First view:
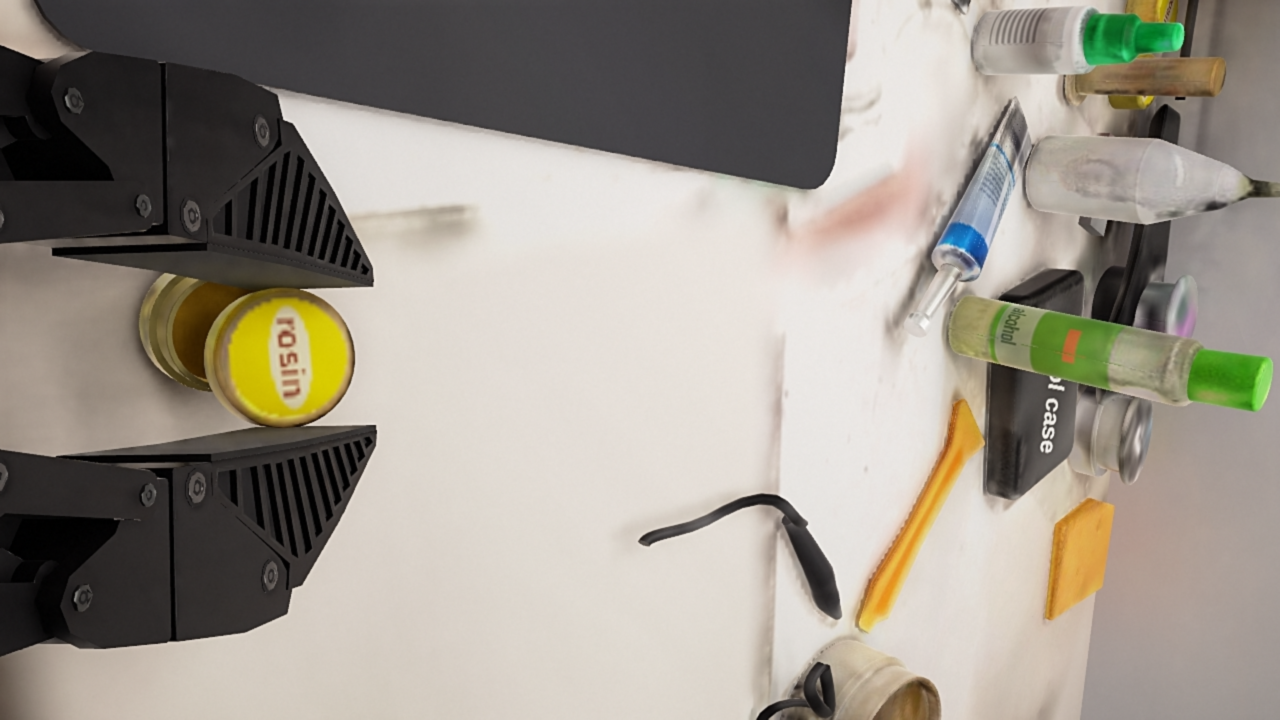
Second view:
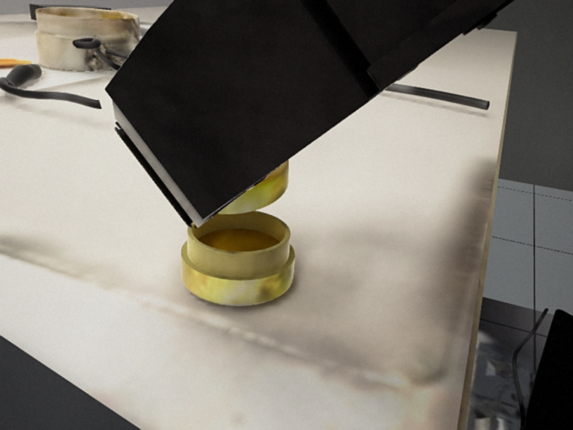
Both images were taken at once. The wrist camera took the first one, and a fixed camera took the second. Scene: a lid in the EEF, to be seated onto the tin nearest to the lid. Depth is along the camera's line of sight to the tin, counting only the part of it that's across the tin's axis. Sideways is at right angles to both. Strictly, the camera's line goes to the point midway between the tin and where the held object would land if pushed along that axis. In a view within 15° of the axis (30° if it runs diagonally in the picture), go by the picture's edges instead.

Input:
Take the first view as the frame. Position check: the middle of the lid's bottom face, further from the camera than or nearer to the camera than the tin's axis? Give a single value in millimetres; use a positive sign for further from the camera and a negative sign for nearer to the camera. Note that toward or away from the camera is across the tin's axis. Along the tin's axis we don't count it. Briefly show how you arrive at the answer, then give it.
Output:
The first view: leading end at (276, 358), tin at (230, 331)
The second view: leading end at (231, 180), tin at (239, 229)
Let g be the gap along the axis, d the offset away from the first view's camera, and s the offset downward in the first view
s ≈ 1.0 mm
In the first view it looks 10.8 mm out along the axis: 0.38 g + 0.93 d - 0.01 s = 10.8
In the second view it looks 12.7 mm out along the axis: 0.9 g + 0.38 d + 0.2 s = 12.7
Solving: g = 10.9 mm, d = 7.2 mm
Answer: +7.2
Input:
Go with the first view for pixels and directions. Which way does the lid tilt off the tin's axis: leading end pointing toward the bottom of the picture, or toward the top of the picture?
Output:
down
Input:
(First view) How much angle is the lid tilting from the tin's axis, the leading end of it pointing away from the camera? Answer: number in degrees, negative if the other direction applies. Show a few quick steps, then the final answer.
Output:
Leading end at (276, 358)
10 mm back along its center line: (293, 357)
If it were straight, that would be at (295, 367)
The difference has a component of 6.6 px nearer to the camera
At about 4.49 px/mm, that's 6.6 / 4.49 = 1.5 mm
Its rear end leans asin(1.5 / 10) = 9° that way, so its leading end points further from the camera
Answer: +9
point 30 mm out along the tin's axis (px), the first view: (286, 357)
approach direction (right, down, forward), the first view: [-0.67, -0.19, 0.71]
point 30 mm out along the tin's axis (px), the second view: (243, 115)
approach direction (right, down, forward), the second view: [-0.07, 0.91, 0.41]
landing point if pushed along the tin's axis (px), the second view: (230, 218)
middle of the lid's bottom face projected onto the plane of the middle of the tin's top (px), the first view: (257, 349)
